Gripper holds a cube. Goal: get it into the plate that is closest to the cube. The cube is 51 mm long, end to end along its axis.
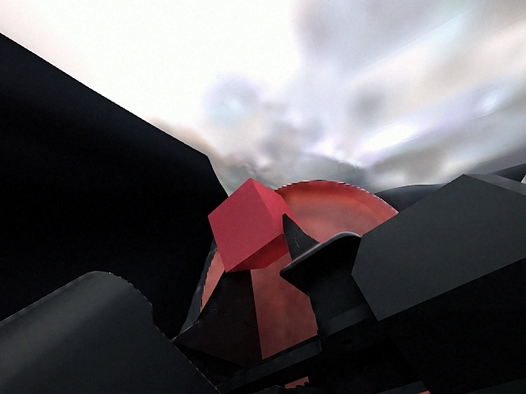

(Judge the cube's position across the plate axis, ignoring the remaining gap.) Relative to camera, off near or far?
Far
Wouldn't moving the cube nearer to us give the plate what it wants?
Yes
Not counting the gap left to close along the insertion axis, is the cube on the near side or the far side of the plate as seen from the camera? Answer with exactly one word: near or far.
far
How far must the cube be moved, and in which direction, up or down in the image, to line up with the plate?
22.2 mm down
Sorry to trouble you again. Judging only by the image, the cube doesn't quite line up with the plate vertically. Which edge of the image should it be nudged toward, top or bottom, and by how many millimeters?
Bottom, 22.2 mm
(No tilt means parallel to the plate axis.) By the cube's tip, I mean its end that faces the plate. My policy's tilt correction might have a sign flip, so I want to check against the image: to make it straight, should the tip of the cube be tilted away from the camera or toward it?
The tip should be tilted toward the camera.
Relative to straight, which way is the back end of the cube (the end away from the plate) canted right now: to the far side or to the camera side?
Camera side
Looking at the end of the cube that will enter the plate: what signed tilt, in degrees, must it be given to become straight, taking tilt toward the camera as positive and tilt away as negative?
14°
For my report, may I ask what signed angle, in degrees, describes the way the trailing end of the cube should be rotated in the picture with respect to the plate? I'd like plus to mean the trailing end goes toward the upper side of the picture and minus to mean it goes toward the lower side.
+15°
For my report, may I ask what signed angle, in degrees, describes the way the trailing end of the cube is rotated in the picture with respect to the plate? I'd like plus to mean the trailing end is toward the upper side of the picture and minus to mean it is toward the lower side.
-15°
